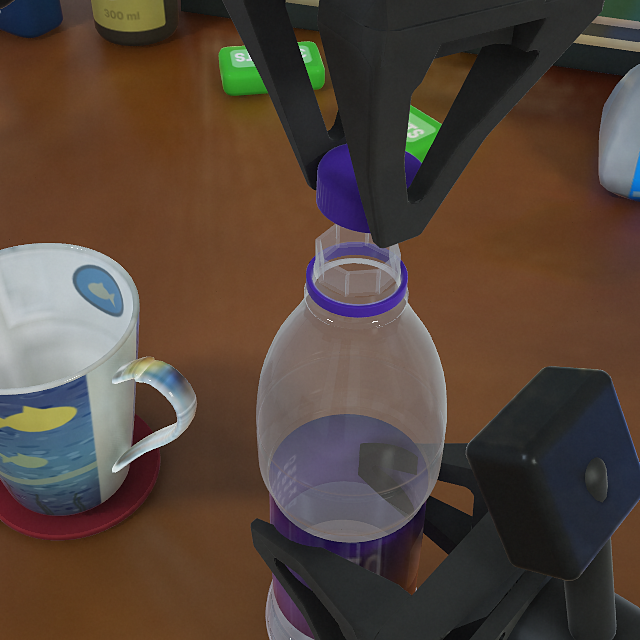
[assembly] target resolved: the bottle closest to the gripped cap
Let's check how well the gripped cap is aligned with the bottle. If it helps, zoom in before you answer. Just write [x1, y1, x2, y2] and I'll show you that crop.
[290, 150, 470, 330]
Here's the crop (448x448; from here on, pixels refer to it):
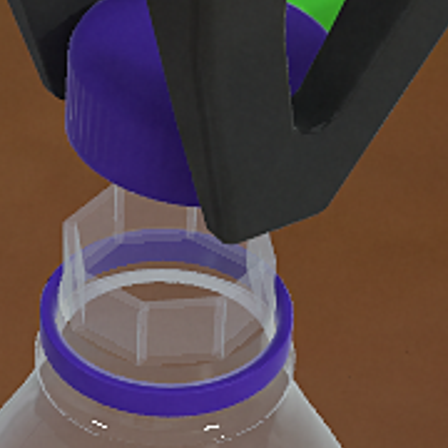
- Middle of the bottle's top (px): (169, 240)
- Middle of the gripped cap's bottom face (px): (196, 132)
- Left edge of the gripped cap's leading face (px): (64, 118)
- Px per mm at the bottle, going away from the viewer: 5.6
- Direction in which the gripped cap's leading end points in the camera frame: [-0.08, 0.76, 0.65]
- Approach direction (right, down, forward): [-0.01, 0.73, 0.69]
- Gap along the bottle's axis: 10.2 mm
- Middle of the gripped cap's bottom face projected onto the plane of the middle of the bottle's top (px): (192, 204)
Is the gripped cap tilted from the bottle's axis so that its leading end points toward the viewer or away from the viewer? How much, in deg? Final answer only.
3 degrees toward
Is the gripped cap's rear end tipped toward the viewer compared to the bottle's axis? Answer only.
No
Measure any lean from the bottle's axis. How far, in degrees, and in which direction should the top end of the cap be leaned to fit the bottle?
4° to the left
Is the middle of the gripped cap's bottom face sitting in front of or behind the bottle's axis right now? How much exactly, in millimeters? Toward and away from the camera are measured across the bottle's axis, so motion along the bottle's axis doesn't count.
6.7 mm behind
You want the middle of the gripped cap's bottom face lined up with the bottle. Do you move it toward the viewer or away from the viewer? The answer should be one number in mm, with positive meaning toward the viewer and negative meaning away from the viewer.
6.7
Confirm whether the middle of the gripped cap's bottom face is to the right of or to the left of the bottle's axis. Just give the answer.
Right
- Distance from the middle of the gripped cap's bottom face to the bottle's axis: 7.1 mm
